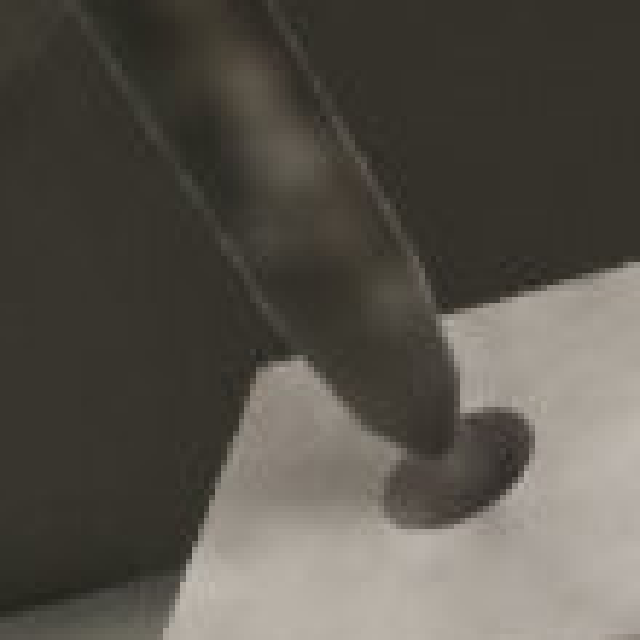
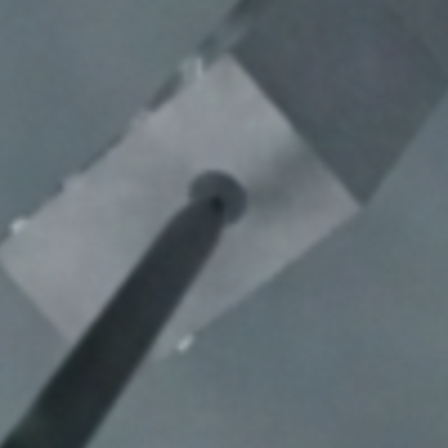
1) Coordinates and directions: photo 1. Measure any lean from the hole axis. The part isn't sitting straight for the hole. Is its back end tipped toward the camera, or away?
Away
